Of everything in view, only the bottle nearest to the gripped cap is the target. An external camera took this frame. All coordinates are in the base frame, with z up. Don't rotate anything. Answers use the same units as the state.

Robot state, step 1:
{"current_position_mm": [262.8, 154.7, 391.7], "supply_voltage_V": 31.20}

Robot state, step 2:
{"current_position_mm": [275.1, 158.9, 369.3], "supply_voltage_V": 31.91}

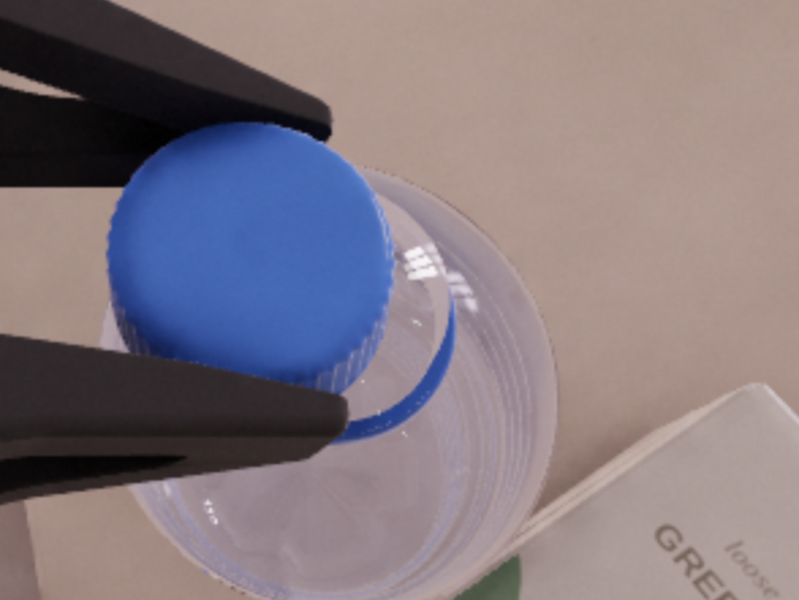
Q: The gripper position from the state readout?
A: [275.1, 158.9, 369.3]

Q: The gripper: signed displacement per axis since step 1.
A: [12.3, 4.2, -22.4]
